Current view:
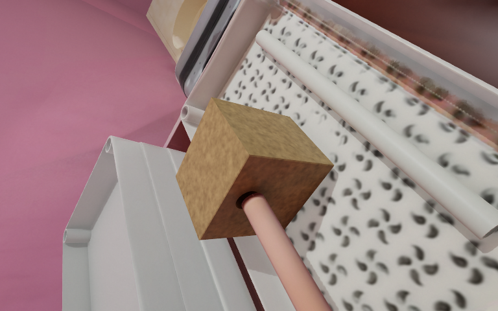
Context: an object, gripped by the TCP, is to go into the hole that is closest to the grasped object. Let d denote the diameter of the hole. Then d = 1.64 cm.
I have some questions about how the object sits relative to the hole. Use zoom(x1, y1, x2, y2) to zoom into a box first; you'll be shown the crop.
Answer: zoom(190, 150, 300, 260)
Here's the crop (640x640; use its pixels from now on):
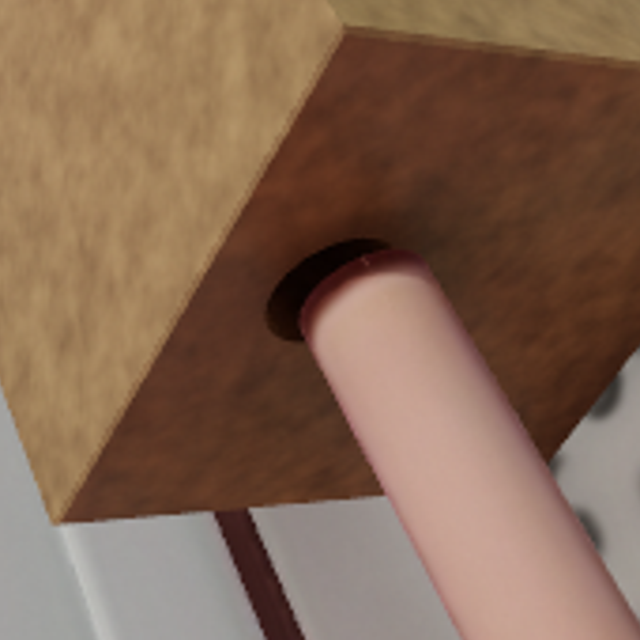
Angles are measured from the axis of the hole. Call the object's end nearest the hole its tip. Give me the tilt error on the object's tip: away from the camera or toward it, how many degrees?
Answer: Toward the camera, 2°
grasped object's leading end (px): (364, 296)
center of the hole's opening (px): (334, 291)
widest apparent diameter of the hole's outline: 150 px
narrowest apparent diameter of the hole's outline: 82 px
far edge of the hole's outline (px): (354, 326)
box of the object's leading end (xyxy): [299, 248, 426, 343]
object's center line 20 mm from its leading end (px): (448, 448)
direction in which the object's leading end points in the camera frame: [-0.42, -0.67, 0.62]
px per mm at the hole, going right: 9.2
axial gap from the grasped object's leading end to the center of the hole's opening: 2.6 mm
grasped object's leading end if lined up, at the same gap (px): (343, 308)
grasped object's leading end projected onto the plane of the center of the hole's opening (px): (354, 279)
